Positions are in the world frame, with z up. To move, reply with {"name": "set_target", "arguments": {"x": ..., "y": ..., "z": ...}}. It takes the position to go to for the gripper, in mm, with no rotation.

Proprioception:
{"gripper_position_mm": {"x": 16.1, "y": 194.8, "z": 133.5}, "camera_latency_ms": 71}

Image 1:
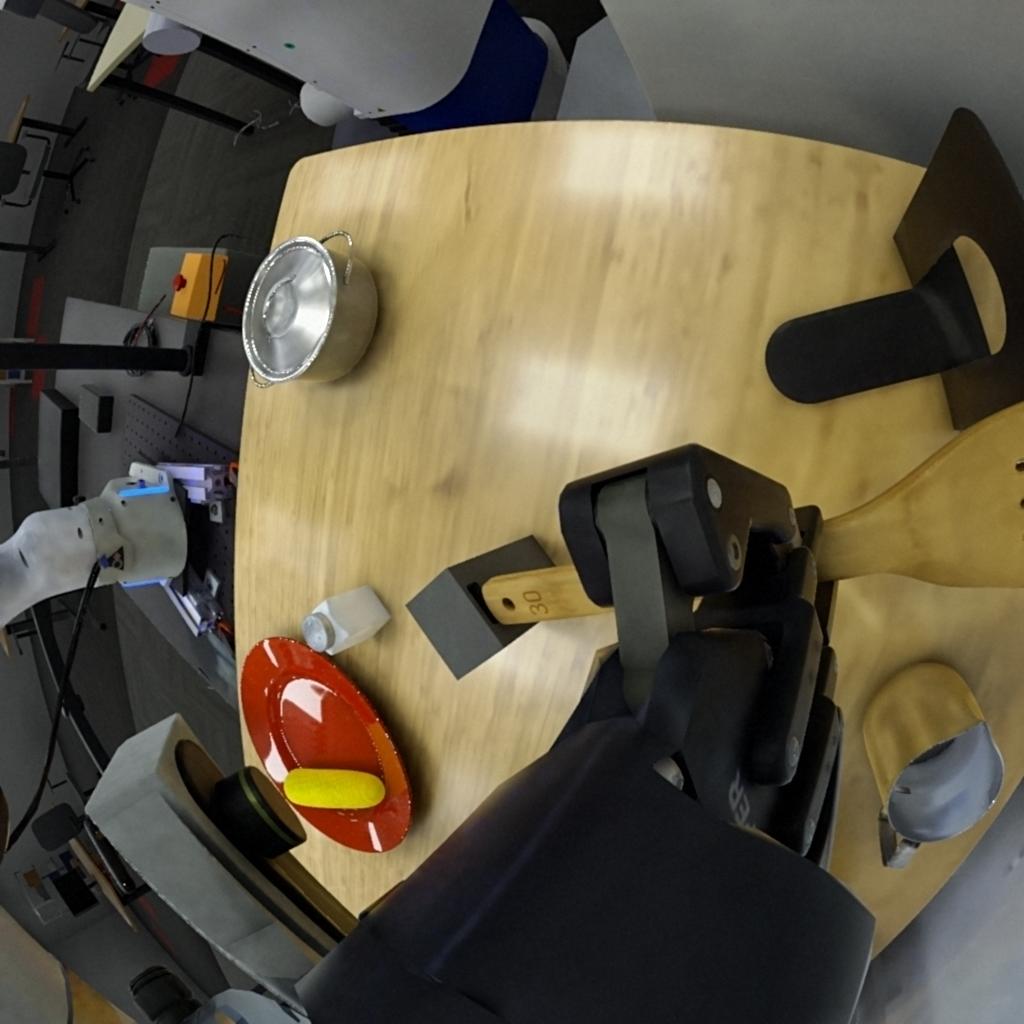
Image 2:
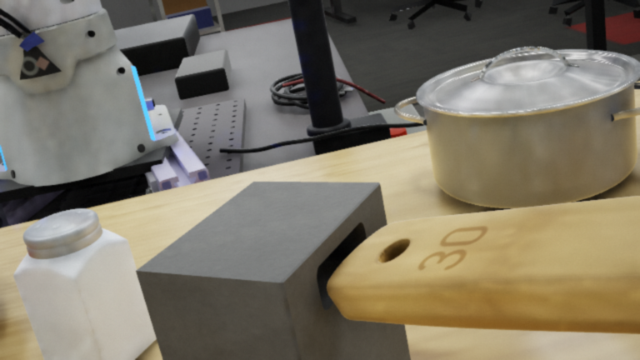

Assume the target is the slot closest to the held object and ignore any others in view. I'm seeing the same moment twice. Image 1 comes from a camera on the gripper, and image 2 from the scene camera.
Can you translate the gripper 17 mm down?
{"name": "set_target", "arguments": {"x": 16.1, "y": 194.8, "z": 116.5}}
